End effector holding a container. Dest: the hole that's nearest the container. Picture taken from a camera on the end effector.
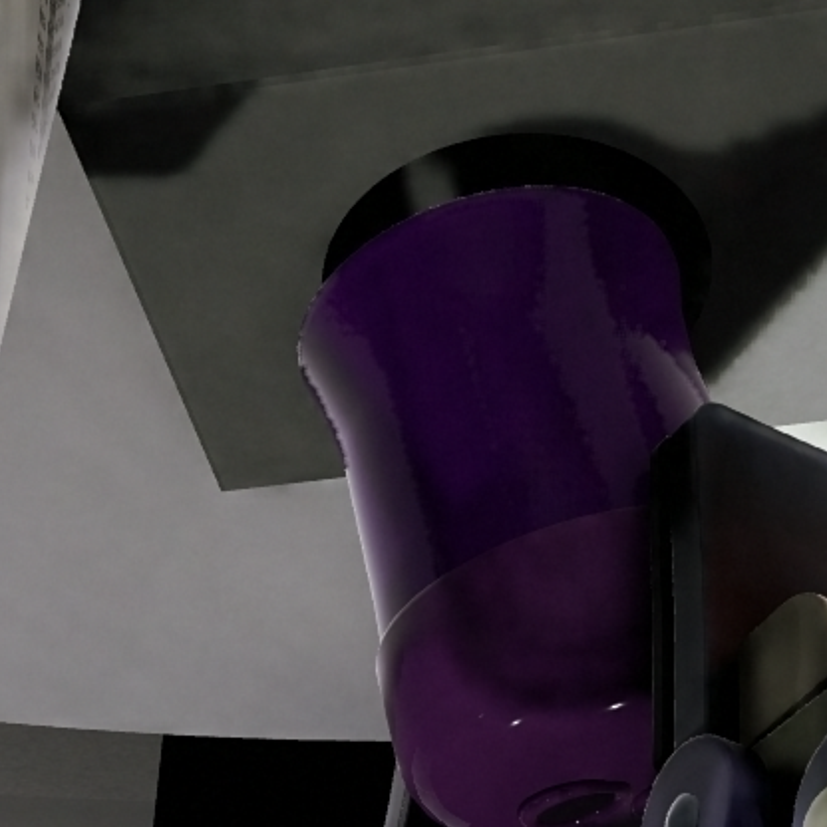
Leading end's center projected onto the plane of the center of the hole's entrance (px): (483, 261)
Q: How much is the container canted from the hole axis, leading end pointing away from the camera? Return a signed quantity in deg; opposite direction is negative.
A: -9
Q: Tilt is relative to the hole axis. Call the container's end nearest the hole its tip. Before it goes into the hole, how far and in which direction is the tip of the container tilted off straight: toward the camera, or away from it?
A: 9° toward the camera
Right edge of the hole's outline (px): (712, 271)
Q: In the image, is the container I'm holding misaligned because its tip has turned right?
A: No
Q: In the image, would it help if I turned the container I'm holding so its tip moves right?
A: Yes
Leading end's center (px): (487, 315)
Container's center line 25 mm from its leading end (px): (542, 490)
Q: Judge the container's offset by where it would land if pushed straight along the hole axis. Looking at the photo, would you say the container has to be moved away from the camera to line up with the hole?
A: Yes
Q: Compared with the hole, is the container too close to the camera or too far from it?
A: Too close
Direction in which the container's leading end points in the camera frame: [-0.24, -0.81, 0.54]
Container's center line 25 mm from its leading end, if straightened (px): (498, 478)
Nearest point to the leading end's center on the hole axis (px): (522, 342)
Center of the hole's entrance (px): (517, 288)
